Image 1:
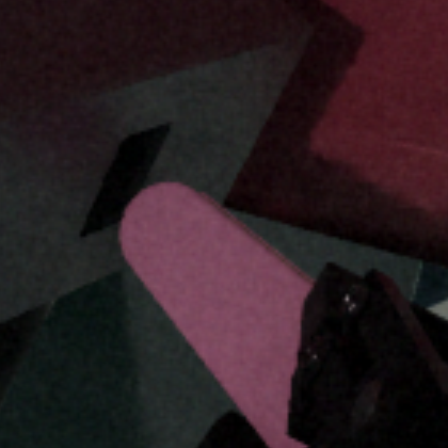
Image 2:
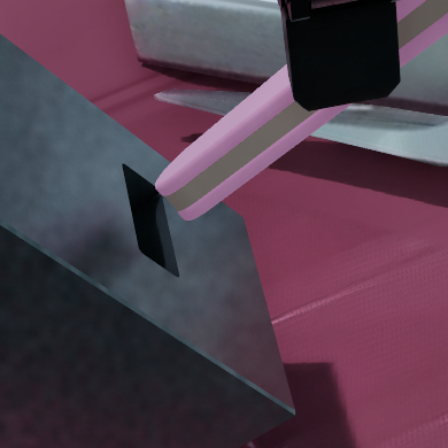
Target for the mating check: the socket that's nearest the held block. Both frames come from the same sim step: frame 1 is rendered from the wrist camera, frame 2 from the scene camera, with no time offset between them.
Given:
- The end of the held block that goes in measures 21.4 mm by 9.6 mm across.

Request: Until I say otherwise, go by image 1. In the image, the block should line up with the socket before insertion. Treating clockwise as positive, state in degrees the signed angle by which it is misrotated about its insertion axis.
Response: +31°

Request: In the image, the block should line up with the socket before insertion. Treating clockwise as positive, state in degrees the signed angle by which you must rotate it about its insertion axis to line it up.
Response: -31°

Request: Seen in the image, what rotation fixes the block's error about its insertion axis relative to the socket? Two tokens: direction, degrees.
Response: anticlockwise 31

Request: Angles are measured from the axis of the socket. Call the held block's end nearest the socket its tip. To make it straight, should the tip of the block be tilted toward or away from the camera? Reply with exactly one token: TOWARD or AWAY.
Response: TOWARD

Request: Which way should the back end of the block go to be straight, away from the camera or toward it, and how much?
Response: Away from the camera, 4 degrees.

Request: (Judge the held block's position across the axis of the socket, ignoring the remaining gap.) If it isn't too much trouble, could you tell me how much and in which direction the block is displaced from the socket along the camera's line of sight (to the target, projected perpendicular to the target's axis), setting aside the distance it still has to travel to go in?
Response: 1 mm toward the camera

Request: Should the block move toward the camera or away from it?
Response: away

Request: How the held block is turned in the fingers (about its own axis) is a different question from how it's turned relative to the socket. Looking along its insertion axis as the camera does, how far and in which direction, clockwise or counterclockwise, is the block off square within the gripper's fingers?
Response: It's 19° clockwise off square in the fingers.

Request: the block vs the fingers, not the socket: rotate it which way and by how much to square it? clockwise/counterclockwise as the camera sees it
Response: counterclockwise, 19°

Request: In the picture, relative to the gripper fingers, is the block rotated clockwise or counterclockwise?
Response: It's rotated clockwise.
